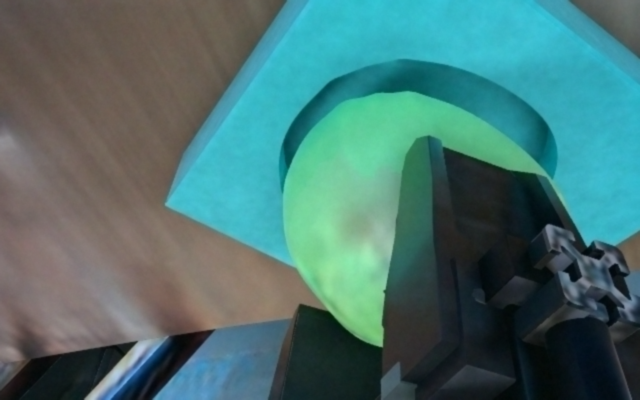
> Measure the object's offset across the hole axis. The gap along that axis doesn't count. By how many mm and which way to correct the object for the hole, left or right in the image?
0.9 mm left

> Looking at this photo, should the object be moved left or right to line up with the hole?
It should be moved left.

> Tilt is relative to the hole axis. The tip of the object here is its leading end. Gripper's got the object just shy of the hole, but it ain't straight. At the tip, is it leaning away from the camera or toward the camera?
Away

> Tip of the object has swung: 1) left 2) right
2

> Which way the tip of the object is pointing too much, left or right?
It points too much to the right.
